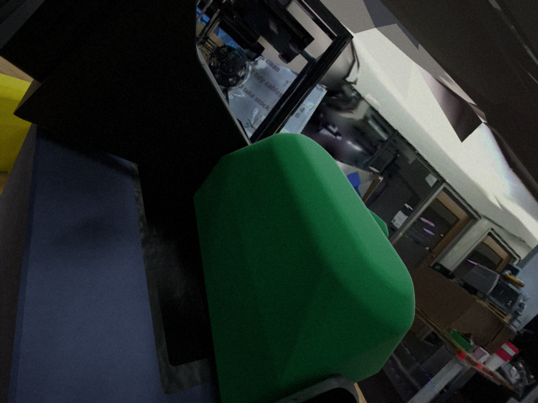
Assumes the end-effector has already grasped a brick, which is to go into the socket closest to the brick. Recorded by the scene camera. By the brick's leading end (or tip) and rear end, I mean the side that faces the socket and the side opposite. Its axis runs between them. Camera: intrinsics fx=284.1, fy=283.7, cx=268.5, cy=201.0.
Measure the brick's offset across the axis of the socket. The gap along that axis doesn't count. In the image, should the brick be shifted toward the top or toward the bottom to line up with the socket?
Toward the top

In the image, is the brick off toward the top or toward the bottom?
Bottom

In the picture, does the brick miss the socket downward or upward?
It misses downward in the picture.

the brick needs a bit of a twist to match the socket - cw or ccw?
ccw

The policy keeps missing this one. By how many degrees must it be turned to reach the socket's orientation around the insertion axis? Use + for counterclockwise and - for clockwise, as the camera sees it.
9°

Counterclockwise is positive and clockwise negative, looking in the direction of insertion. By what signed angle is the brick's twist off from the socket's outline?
-9°

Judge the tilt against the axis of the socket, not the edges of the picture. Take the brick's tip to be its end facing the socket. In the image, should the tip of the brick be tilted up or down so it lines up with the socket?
up

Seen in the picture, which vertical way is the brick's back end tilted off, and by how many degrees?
Up, 5°

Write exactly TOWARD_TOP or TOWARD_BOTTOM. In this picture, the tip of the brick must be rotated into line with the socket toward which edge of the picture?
TOWARD_TOP

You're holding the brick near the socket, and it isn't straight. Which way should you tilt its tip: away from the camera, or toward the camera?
toward

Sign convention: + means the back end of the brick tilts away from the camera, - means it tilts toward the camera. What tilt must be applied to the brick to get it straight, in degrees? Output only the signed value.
+3
